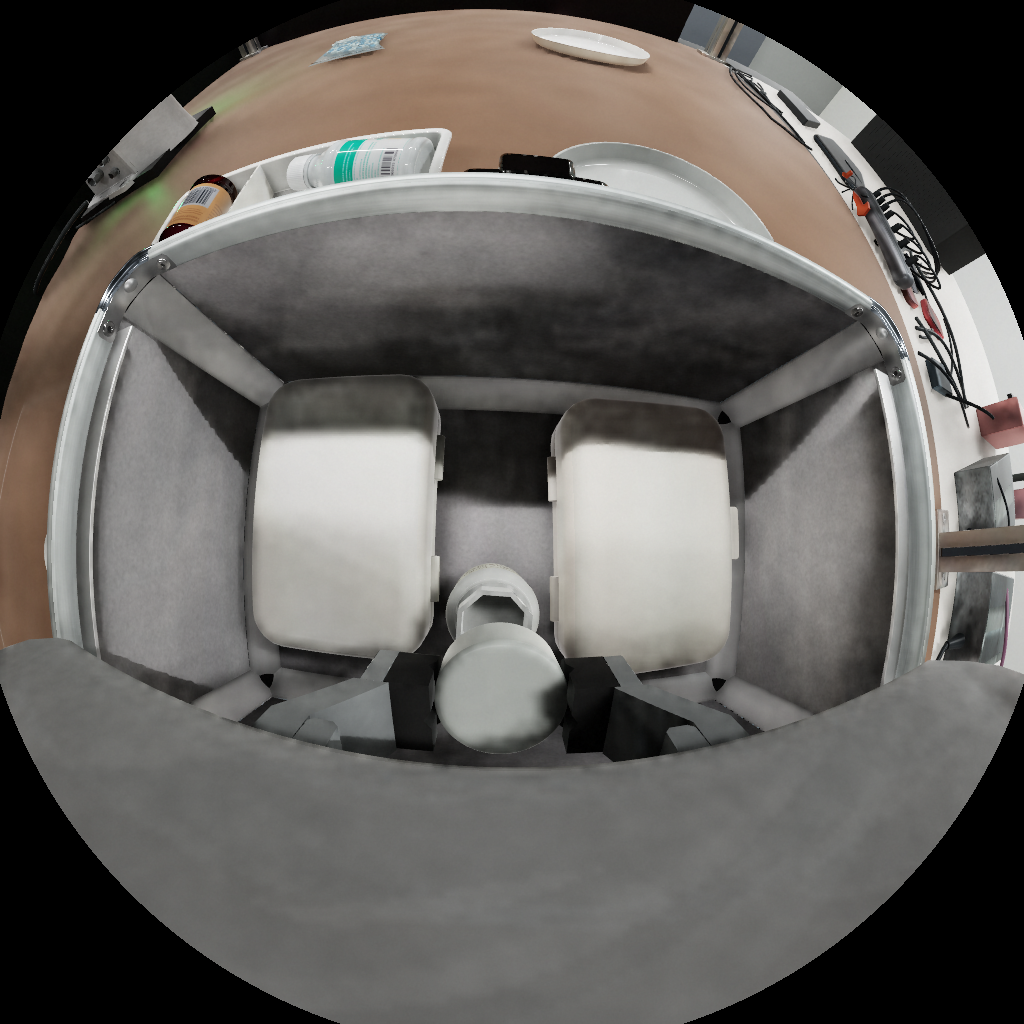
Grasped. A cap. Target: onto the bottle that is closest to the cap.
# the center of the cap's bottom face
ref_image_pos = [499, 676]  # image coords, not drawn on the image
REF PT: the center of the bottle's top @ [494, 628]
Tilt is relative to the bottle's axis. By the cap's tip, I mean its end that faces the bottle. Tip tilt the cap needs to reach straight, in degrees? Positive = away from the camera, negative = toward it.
+4°

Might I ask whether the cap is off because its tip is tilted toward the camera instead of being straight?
Yes

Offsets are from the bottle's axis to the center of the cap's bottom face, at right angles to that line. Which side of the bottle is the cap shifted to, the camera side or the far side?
The far side, 8.1 mm.

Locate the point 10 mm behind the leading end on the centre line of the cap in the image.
[501, 694]

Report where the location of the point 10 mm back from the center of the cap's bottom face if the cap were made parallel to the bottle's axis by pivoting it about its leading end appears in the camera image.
[501, 692]

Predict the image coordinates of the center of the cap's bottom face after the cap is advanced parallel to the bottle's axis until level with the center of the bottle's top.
[496, 653]
